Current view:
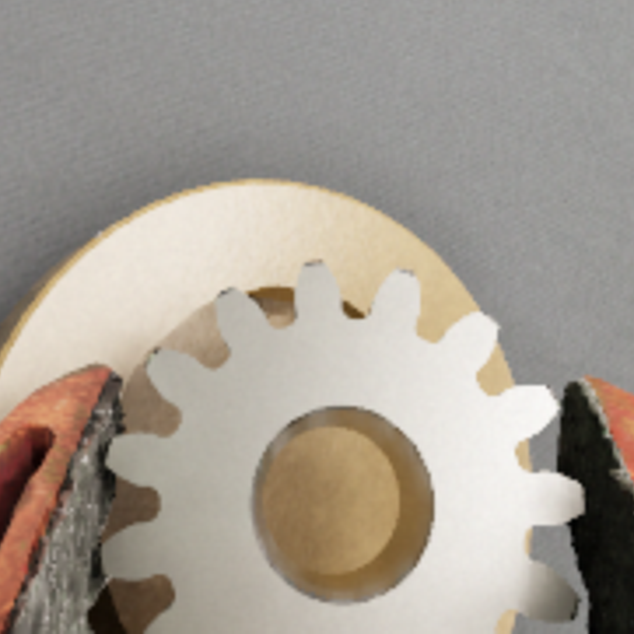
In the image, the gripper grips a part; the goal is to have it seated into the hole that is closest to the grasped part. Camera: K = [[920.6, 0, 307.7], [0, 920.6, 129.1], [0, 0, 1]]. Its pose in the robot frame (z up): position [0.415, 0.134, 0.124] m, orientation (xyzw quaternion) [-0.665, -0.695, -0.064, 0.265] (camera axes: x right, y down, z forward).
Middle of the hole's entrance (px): (288, 484)
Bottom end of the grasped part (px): (331, 498)
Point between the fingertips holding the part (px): (337, 458)
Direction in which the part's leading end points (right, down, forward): [-0.02, 0.36, 0.93]
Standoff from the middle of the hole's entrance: 10.6 mm
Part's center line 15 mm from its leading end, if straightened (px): (404, 510)
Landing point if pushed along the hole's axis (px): (289, 491)

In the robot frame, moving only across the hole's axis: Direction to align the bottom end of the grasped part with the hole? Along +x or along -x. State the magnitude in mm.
0.8 mm -x

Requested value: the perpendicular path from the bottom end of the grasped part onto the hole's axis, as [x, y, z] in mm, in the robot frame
[-0.8, -0.1, 0.0]

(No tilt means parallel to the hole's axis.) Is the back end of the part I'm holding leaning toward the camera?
Yes.

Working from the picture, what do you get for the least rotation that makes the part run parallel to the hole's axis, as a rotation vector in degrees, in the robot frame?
[-26, 5, 0]

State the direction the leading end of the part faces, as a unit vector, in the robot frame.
[0.08, 0.44, -0.90]

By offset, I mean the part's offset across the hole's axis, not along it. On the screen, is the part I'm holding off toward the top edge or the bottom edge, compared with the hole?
bottom

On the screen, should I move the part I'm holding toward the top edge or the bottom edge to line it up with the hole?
top
